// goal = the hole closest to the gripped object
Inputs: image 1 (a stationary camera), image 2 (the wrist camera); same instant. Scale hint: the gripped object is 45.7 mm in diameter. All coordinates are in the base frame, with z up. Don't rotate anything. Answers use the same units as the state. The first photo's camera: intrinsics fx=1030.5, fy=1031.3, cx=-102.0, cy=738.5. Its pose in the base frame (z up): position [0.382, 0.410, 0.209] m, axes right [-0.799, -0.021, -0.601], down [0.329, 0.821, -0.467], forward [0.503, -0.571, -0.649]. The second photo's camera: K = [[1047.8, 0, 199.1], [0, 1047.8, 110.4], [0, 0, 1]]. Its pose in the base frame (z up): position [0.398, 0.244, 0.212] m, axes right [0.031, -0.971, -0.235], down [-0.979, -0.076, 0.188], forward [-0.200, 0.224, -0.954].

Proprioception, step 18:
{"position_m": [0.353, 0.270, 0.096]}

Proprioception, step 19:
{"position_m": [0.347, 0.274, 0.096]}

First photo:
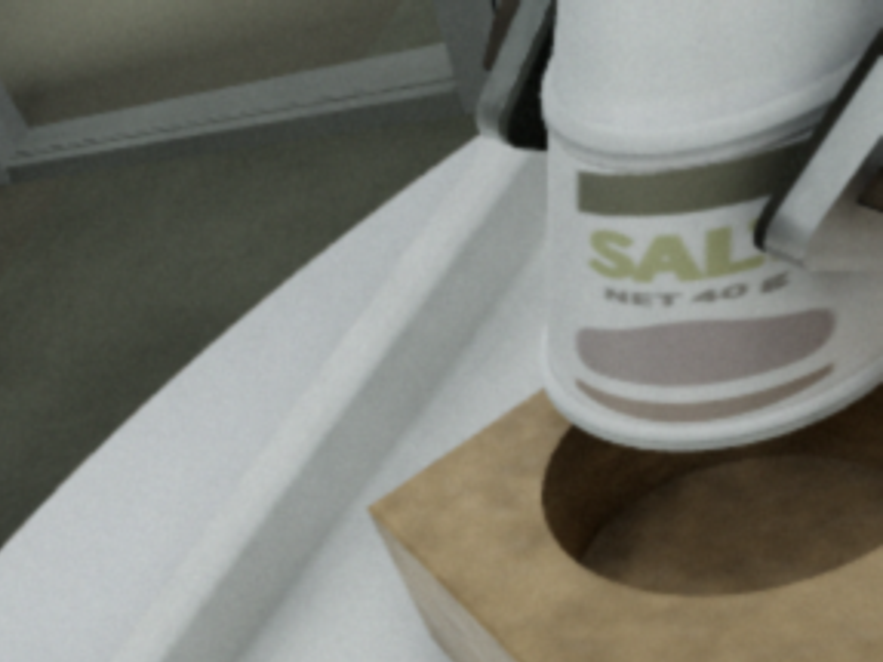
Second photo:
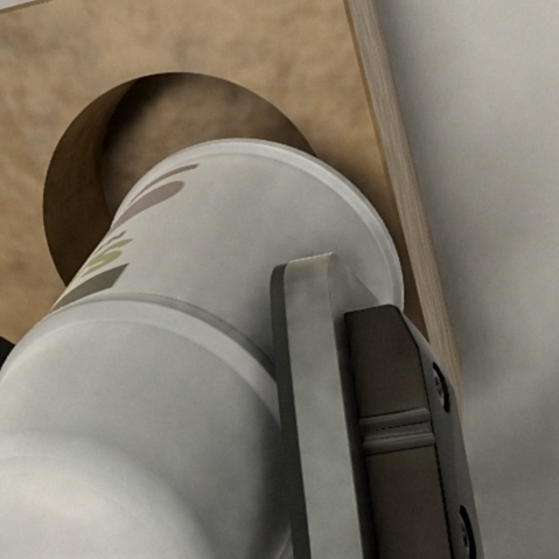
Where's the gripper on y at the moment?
0.274 m
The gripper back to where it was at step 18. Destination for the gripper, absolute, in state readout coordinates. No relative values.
[0.353, 0.270, 0.096]
